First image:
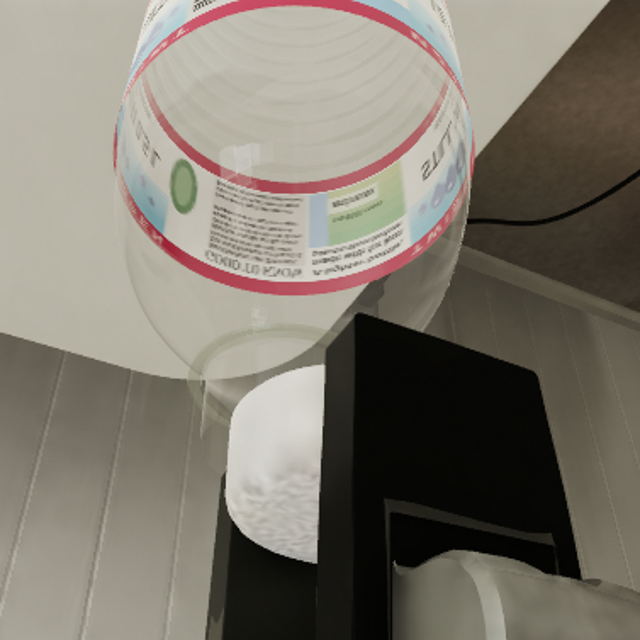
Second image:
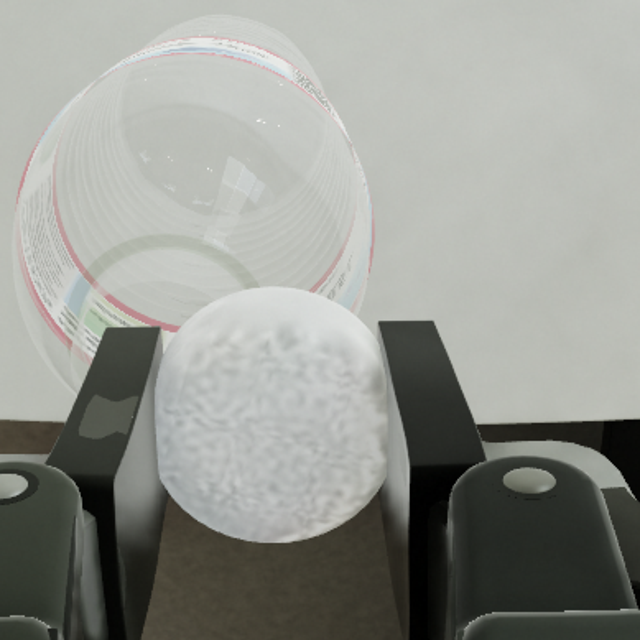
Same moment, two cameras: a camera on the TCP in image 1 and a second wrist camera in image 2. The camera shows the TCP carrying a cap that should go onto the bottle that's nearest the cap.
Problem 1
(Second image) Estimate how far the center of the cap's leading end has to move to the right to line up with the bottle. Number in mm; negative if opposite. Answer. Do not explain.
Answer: -14.0
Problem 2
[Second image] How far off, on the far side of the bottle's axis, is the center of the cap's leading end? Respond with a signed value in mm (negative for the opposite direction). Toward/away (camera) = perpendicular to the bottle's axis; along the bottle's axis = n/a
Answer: 0.9
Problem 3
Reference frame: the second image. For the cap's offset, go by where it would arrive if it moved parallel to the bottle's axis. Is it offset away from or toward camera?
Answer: Away
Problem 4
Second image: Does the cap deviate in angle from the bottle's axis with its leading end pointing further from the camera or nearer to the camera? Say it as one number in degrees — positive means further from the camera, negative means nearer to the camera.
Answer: 1.4
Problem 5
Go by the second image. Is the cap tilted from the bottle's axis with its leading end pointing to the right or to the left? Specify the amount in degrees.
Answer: Right, 1.3 degrees
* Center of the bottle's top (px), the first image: (282,451)
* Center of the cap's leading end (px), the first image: (349,431)
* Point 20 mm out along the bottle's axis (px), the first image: (277,599)
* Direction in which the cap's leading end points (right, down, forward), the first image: [0.09, -0.79, 0.61]
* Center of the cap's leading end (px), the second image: (273,398)
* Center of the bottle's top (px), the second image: (160,367)
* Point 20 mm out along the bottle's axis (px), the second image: (141,444)
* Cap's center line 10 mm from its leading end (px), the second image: (272,435)
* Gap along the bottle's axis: 3.5 mm
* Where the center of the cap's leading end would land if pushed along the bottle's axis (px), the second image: (273,386)
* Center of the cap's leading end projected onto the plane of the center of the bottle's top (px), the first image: (348,406)
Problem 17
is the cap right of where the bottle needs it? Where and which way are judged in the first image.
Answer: yes
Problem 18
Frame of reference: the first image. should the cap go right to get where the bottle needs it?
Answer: no
